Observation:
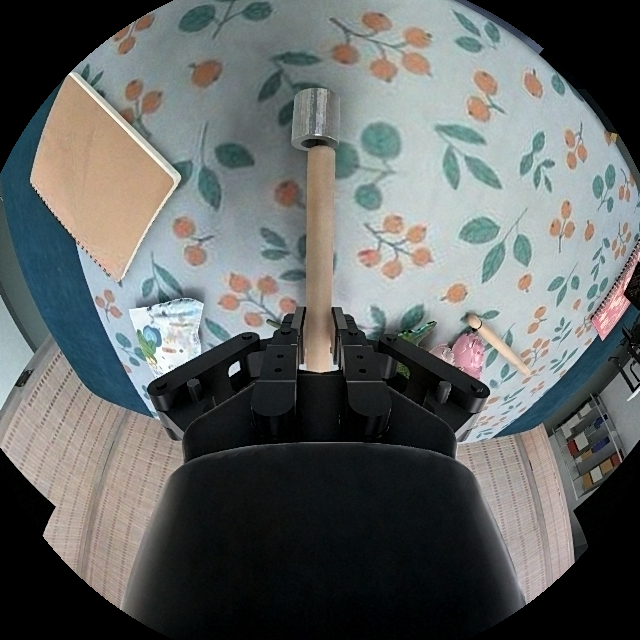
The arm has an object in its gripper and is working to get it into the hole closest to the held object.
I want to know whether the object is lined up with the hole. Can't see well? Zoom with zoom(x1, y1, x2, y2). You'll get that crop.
zoom(240, 120, 360, 240)
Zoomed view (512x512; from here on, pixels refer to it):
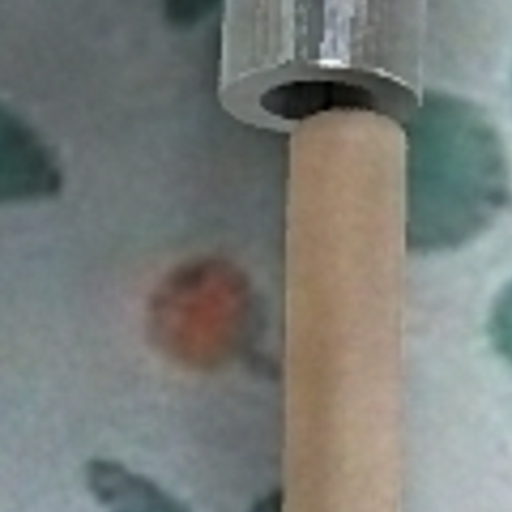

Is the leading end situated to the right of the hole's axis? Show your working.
Leading end at [348, 114], hole at [320, 102]
Gap along the axis ≈ 1.8 mm
Pushed straight in, it lands at [349, 103]
Its miss has a component of 29.0 px to the right
Scale that way ≈ 7.25 px/mm
Offset = 29.0 / 7.25 = 4.0 mm
=> yes

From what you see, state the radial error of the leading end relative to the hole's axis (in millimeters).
4.0 mm
